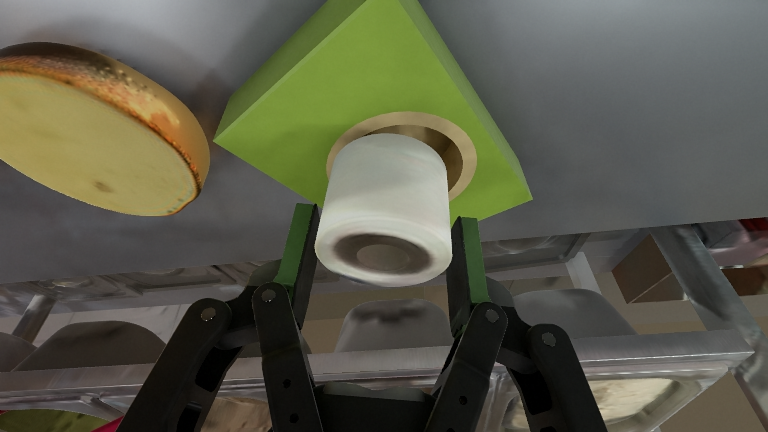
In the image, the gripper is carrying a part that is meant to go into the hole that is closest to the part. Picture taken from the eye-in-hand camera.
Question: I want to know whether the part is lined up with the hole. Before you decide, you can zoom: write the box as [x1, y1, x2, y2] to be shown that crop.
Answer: [210, 70, 510, 370]
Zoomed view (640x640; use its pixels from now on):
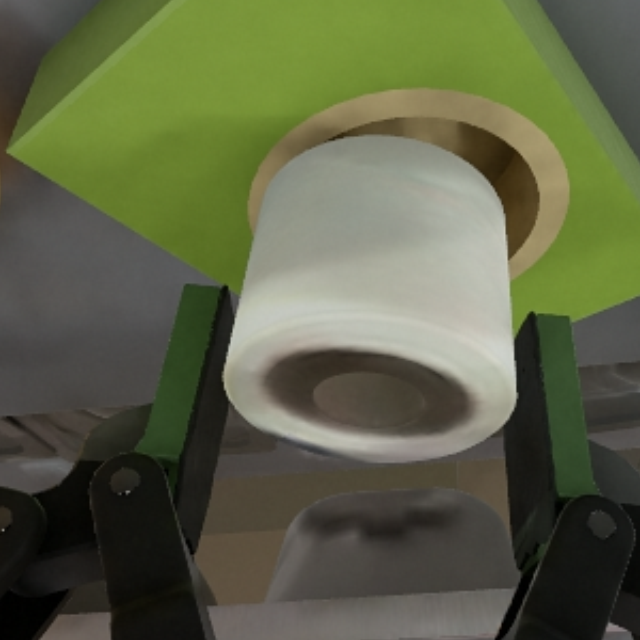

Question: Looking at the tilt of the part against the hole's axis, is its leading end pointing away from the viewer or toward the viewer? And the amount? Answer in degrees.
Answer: 2 degrees away

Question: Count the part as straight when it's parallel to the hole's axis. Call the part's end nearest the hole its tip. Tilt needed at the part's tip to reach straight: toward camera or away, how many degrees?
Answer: Toward, 2°

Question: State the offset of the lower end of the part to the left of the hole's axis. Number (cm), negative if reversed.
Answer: 0.6

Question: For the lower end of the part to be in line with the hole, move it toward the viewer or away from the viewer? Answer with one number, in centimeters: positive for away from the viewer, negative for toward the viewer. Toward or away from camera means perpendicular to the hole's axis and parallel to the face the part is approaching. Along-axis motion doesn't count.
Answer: 0.1

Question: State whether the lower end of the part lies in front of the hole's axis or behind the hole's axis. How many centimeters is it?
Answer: 0.1 cm in front

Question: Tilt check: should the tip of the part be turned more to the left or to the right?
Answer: left

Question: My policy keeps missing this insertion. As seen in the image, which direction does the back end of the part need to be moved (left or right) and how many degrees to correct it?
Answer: Right, 5 degrees
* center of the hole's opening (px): [408, 220]
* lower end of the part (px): [381, 229]
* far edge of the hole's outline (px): [411, 297]
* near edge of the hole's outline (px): [403, 116]
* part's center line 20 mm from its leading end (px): [376, 295]
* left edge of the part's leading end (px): [262, 230]
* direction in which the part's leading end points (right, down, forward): [0.07, -0.80, 0.60]
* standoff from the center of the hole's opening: 0.3 cm
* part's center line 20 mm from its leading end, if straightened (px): [385, 297]
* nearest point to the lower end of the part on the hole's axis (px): [408, 230]
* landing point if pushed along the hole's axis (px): [381, 219]
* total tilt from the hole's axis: 6 degrees
